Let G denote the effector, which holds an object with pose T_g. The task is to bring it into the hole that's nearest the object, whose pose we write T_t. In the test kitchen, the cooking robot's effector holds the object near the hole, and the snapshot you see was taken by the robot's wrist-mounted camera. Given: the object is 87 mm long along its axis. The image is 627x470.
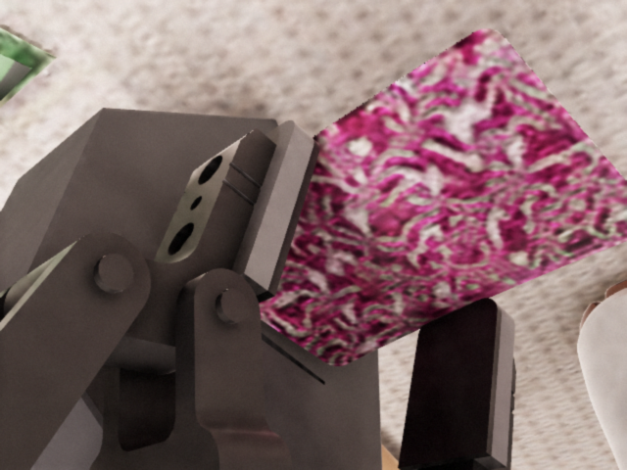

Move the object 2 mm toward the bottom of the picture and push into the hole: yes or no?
No. Tilt the object's tail end 8° further from the camera, pivoting on its leading end. Then make that move, and slide it straight in.

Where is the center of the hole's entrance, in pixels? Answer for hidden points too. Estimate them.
[248, 326]

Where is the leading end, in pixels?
[254, 313]

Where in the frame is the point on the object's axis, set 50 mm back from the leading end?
[419, 224]

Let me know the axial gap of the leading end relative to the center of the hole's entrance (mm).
3 mm

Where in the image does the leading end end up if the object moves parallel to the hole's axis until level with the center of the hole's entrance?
[245, 318]

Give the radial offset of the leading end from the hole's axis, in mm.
2 mm
